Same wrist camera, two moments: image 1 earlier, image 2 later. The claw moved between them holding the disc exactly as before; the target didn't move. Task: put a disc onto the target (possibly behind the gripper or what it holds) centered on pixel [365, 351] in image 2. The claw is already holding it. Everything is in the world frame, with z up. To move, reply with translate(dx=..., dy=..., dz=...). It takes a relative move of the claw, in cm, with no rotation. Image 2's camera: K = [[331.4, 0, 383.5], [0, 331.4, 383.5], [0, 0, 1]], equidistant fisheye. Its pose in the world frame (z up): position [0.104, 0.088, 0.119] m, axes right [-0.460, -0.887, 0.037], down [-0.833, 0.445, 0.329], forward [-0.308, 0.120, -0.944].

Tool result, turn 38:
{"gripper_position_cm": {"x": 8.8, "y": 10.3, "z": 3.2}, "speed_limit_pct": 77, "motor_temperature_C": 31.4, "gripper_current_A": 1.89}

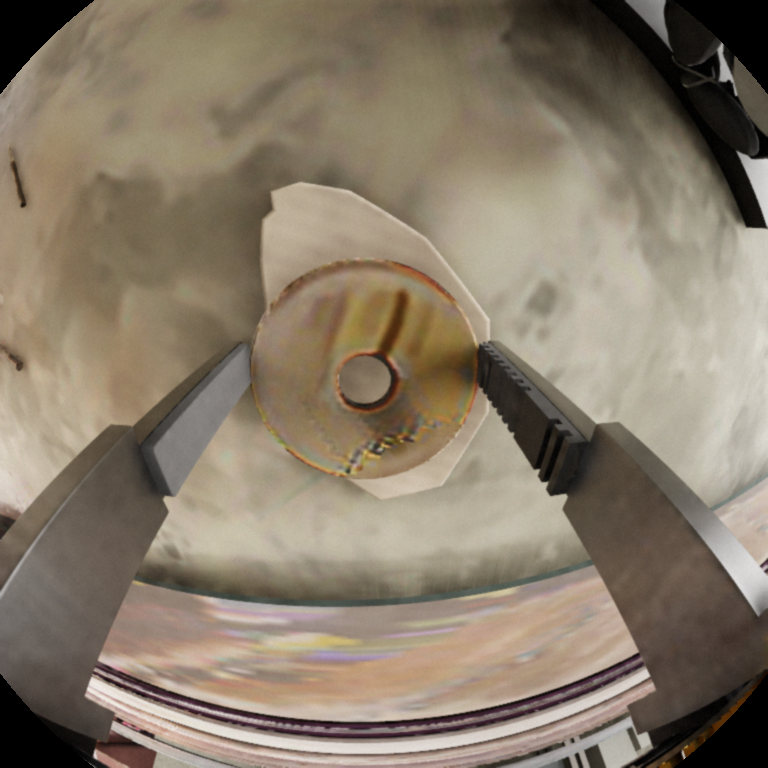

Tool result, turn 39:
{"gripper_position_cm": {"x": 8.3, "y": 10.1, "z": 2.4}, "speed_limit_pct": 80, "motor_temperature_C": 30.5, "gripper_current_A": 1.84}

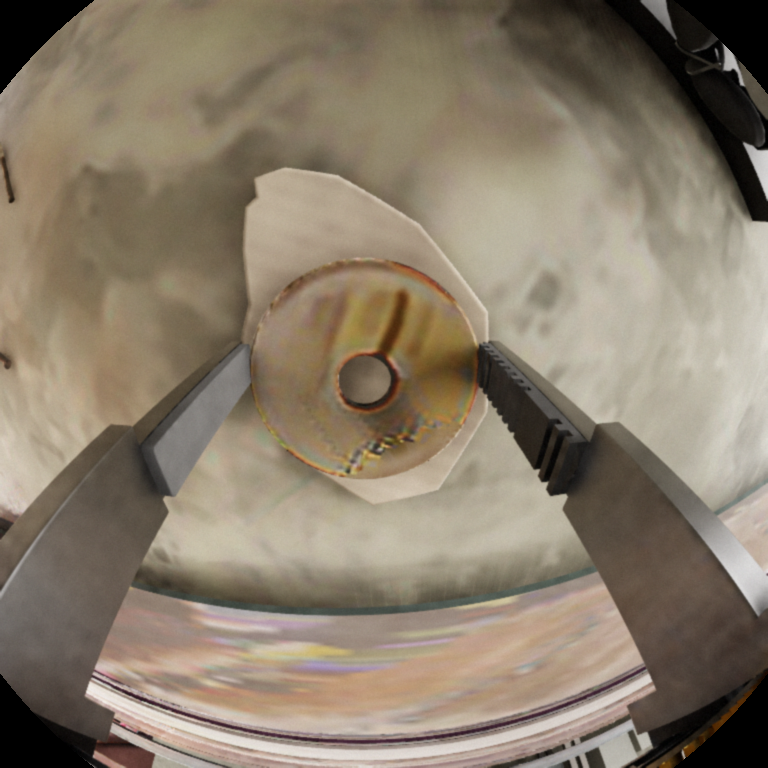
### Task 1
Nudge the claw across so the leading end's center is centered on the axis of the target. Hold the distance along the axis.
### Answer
translate(dx=0.4, dy=-0.2, dz=0.0)
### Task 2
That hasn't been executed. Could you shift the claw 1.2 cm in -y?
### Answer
translate(dx=0.0, dy=-1.2, dz=0.0)
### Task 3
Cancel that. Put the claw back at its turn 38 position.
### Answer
translate(dx=0.5, dy=0.2, dz=0.8)
